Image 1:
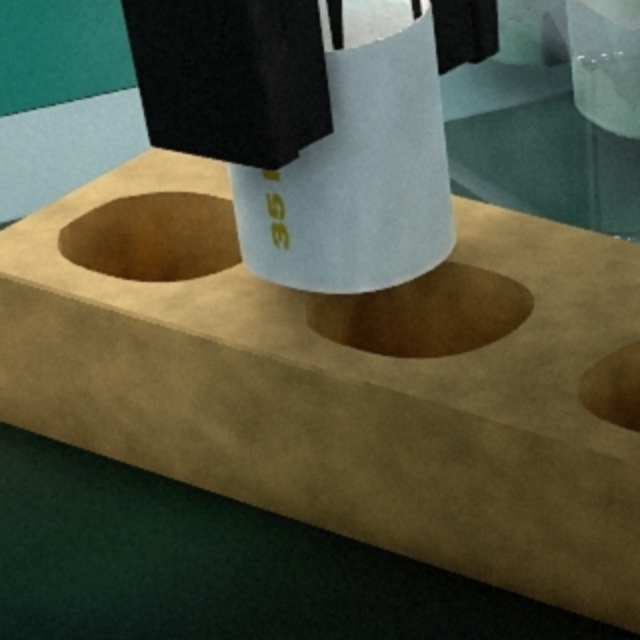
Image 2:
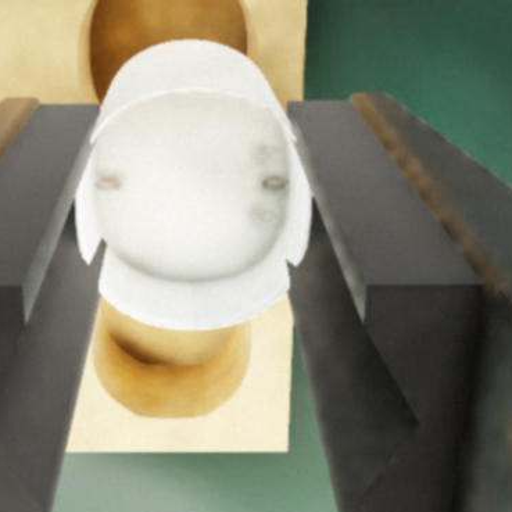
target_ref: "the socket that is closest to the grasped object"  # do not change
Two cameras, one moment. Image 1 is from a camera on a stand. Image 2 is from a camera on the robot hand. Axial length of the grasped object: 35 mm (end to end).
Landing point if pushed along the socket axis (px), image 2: [187, 130]
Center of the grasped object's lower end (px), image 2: [188, 139]
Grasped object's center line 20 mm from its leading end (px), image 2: [190, 179]
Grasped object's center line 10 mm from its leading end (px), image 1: [338, 188]
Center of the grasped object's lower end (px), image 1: [347, 255]
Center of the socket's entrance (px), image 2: [167, 72]

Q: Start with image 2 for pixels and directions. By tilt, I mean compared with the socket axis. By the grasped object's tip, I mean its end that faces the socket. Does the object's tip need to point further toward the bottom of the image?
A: Yes

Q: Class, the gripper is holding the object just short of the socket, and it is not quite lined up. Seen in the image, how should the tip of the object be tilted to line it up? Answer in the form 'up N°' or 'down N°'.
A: down 3°
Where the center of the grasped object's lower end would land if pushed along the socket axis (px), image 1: [351, 301]
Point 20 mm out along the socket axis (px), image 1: [405, 174]
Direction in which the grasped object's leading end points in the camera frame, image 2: [0.02, -0.41, 0.91]
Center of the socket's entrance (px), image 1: [417, 307]
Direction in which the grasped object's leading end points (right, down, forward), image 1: [0.14, 0.92, 0.37]

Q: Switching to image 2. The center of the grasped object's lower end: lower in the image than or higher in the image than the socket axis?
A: Lower

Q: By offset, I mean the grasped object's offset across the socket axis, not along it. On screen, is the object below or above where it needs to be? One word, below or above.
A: below

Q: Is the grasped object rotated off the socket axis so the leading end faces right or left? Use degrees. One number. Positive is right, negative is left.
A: 0
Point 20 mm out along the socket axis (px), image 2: [167, 93]
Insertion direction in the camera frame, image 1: [0.11, 0.91, 0.40]

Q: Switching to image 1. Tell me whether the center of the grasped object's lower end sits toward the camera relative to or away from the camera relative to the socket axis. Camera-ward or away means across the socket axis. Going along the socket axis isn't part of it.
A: Away
